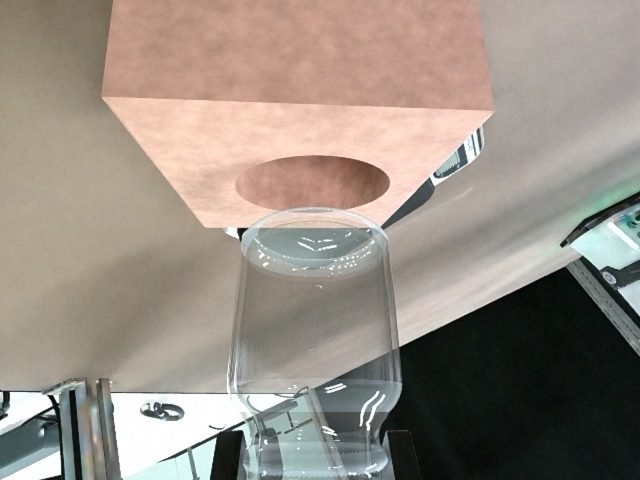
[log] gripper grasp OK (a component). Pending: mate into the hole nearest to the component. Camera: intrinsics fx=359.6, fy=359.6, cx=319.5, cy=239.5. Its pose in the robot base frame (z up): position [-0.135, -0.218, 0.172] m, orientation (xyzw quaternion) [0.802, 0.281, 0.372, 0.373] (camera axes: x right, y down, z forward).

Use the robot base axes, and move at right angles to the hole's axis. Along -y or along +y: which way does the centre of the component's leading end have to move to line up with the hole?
+y

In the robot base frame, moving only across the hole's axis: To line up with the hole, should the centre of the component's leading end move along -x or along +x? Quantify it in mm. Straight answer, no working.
-x, 7.8 mm

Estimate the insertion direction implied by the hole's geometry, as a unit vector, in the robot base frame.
[0.00, 0.44, -0.90]

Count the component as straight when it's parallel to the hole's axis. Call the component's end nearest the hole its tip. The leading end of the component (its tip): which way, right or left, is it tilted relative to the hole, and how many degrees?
Right, 1.6°

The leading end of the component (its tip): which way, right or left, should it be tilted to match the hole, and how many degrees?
Left, 1.6°

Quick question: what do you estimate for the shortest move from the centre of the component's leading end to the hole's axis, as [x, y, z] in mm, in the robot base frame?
[-7.8, 4.3, 2.1]

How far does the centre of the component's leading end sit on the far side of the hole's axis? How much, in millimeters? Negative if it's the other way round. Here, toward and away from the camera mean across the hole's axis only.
9.1

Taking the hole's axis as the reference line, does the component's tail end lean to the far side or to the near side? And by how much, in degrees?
near side, 12.3°
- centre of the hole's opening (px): (312, 190)
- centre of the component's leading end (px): (315, 237)
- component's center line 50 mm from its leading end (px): (314, 375)
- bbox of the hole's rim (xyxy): [235, 155, 390, 213]
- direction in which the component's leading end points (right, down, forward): [0.00, -0.90, 0.43]
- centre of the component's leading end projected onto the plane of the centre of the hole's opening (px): (314, 198)
